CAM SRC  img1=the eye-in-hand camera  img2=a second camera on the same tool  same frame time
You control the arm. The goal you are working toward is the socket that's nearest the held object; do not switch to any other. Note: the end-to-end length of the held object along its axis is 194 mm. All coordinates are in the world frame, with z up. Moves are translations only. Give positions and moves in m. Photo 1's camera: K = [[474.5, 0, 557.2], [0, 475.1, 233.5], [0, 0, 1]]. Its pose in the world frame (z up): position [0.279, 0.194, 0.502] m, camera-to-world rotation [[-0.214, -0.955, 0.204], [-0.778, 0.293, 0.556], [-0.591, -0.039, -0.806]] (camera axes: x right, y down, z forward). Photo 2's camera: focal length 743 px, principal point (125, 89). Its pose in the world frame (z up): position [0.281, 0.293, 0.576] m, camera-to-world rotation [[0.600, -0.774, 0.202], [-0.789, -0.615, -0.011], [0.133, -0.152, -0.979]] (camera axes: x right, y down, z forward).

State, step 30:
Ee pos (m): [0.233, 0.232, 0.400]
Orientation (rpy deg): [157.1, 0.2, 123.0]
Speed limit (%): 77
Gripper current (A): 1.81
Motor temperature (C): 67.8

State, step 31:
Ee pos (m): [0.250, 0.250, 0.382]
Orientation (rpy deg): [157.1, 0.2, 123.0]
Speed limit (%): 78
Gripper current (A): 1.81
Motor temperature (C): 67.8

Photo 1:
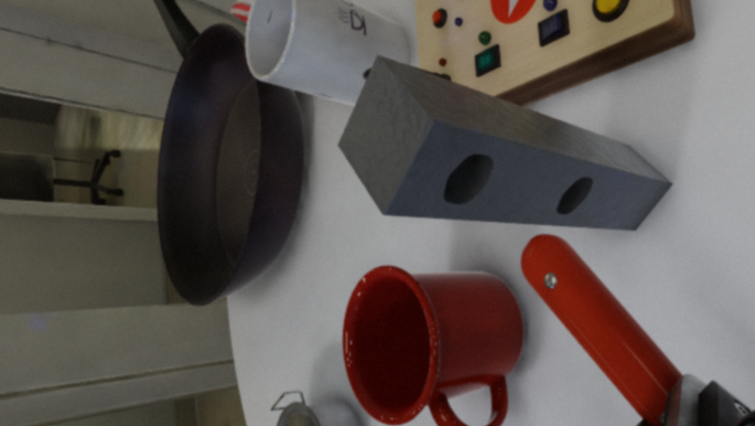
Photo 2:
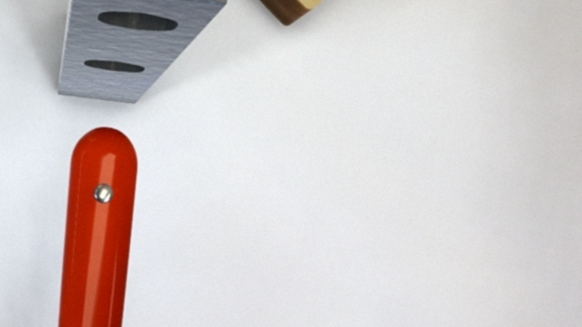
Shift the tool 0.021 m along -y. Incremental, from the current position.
[0.000, -0.021, 0.000]

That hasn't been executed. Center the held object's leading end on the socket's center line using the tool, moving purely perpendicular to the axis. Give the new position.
[0.252, 0.247, 0.394]
